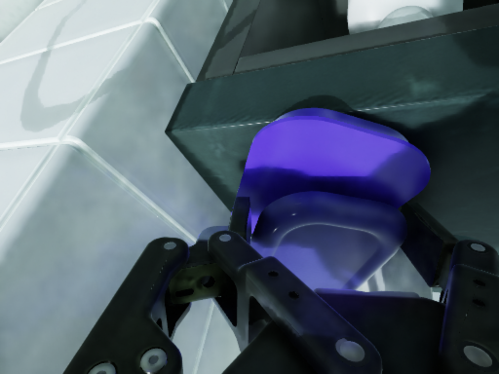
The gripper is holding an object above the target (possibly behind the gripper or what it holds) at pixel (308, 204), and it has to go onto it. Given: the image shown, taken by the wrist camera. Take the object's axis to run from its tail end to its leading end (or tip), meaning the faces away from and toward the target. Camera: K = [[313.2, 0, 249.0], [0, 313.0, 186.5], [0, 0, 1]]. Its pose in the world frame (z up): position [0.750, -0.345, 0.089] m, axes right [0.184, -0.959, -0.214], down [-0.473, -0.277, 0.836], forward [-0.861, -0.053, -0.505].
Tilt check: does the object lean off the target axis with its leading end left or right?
Left

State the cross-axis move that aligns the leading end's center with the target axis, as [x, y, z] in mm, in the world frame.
[30.6, 13.0, 0.0]

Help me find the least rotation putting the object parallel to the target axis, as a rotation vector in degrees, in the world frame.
[-7, -14, 0]

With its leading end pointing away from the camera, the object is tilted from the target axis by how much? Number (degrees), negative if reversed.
12

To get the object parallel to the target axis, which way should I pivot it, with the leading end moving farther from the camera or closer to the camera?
Closer

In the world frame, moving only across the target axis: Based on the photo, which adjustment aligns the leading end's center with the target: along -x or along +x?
+x

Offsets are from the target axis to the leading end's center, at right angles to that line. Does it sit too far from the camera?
Yes.
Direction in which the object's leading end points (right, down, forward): [0.05, -0.72, 0.69]
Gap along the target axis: 17.4 mm
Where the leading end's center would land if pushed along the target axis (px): [311, 233]
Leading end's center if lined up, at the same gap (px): [304, 237]
